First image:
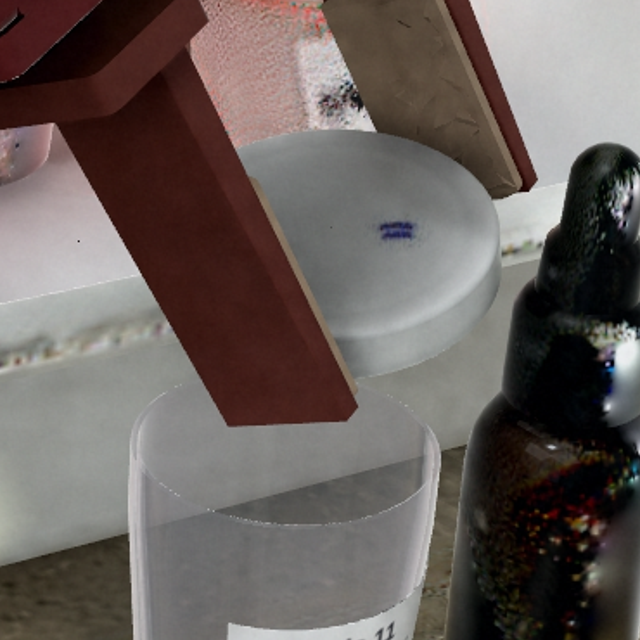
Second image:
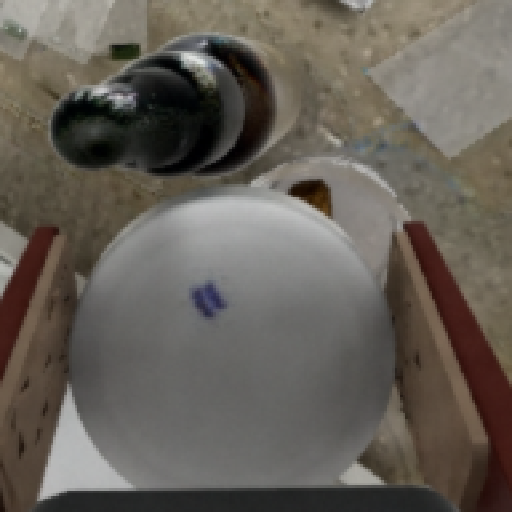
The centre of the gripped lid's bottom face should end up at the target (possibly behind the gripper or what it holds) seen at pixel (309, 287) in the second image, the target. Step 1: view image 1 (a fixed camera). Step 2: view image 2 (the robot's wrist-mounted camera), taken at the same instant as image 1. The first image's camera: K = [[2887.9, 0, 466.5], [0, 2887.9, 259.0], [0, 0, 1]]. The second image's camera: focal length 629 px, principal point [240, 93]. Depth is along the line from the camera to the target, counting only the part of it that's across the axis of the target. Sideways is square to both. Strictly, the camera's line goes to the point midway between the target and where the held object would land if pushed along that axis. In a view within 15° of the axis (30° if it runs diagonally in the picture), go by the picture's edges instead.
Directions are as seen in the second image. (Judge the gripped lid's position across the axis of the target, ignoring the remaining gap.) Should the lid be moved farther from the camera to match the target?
No
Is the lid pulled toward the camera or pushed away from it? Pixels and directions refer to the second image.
pushed
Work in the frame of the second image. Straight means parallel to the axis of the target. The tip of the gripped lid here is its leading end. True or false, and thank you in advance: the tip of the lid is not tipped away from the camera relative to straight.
False
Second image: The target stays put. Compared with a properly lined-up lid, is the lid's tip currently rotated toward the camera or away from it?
The tip is rotated 5° away from the camera.
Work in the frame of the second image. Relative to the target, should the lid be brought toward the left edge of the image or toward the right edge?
It should be brought toward the right edge.
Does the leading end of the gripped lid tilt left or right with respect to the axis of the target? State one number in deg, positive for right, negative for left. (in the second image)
-12
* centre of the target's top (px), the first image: [286, 443]
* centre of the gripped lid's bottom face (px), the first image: [331, 270]
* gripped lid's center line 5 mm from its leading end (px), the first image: [330, 245]
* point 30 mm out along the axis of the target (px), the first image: [300, 278]
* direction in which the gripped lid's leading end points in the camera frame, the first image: [0.00, 0.78, 0.63]
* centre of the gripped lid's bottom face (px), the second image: [232, 336]
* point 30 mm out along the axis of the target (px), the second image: [292, 350]
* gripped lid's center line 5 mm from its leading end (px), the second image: [232, 349]
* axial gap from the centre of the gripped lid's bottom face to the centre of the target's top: 27 mm
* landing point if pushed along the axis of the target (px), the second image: [259, 284]
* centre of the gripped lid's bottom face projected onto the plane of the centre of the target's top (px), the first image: [318, 415]
